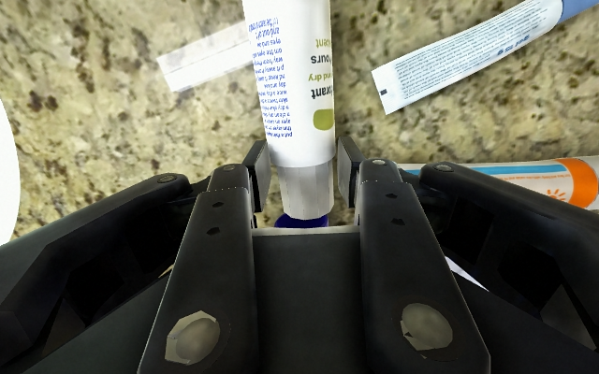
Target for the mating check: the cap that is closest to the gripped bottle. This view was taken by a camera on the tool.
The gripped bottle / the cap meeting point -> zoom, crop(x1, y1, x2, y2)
crop(110, 0, 460, 350)
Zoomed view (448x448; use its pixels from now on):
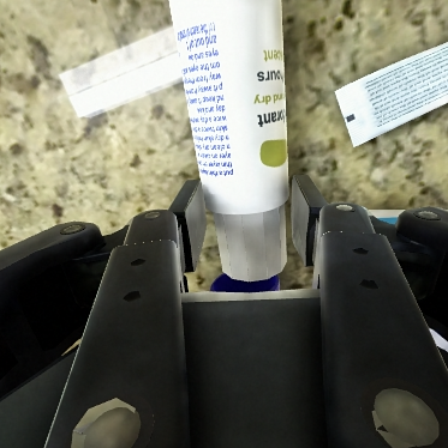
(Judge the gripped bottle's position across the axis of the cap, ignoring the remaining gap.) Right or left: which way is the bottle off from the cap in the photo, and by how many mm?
Right, 5.9 mm
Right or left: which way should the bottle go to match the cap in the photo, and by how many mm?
Left, 5.9 mm
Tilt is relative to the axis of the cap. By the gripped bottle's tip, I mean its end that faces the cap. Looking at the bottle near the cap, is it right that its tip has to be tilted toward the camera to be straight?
Yes
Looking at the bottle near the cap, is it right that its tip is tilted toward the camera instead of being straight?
No
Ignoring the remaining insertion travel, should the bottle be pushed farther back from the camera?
Yes.
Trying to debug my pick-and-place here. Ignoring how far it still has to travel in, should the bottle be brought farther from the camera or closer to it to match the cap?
Farther
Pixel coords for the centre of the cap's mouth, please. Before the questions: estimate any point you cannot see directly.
(244, 282)
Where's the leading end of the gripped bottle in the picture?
(253, 262)
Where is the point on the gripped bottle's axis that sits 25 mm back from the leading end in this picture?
(248, 216)
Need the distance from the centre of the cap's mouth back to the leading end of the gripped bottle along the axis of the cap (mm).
14.1
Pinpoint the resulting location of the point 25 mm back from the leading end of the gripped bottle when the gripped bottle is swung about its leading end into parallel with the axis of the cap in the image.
(248, 213)
